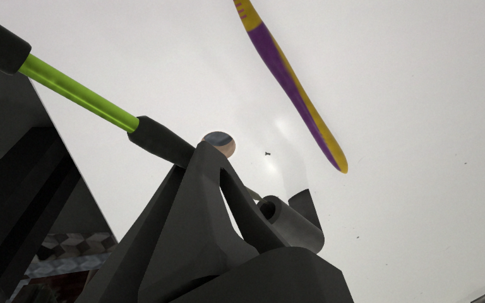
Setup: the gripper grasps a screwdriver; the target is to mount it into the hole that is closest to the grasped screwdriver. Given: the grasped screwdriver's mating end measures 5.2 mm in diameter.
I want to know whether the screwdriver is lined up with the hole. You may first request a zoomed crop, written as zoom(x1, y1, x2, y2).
zoom(230, 160, 330, 260)
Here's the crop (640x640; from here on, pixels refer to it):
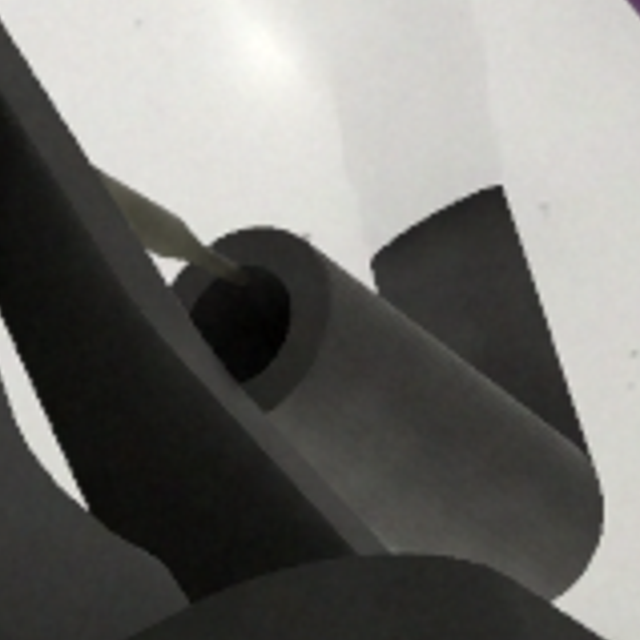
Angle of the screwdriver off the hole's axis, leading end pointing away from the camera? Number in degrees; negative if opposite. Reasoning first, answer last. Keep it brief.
If it were straight, the screwdriver would be seen about 42° from end-on
It's seen about 37° from end-on
Its tail end leans 42 - 37 = 5° closer to the camera, so its leading end points farther from the camera
Final answer: +5
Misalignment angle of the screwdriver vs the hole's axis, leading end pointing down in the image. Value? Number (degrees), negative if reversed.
-3
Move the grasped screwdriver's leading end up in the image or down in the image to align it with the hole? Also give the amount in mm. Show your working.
Leading end at (247, 282), hole at (236, 325)
Gap along the axis ≈ 1.8 mm
Pushed straight in, it lands at (259, 290)
Its miss has a component of 41.3 px up in the image
Scale that way ≈ 12.0 px/mm
Offset = 41.3 / 12.0 = 3.4 mm
Final answer: 3.4 mm down
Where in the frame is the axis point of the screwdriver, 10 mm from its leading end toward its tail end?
(180, 243)
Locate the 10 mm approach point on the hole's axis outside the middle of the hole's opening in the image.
(167, 277)
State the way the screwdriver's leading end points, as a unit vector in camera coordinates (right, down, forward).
[0.59, 0.42, 0.69]
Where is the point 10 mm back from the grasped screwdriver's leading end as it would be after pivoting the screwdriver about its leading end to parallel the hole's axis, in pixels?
(178, 232)
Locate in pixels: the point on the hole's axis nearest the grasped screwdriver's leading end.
(224, 317)
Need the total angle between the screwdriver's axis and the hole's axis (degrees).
6
